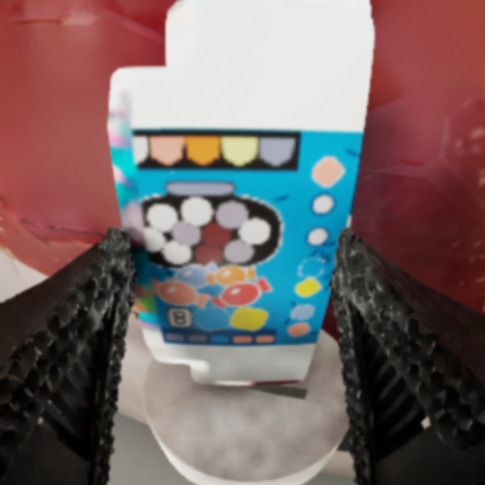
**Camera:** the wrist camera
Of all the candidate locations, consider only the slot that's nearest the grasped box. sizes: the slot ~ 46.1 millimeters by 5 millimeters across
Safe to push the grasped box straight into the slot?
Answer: No. Tilt the grasped box's rear end 2.5° left, pivoting on its leading end. Turn it 18.1° clockwise, as seen from its rear end. Shift the grasped box 0.7 mm away from the camera. Then push it straight in.
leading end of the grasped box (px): [248, 382]
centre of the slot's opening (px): [250, 383]
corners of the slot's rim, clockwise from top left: [199, 365], [307, 389], [305, 399], [194, 374]
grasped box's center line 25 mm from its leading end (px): [252, 348]
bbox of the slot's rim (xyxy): [194, 365, 307, 399]
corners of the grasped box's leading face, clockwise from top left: [198, 378], [298, 377], [299, 383], [197, 384]
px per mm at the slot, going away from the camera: 2.0
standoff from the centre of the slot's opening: 2.6 mm
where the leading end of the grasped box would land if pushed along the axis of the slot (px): [248, 385]
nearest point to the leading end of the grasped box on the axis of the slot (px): [250, 380]
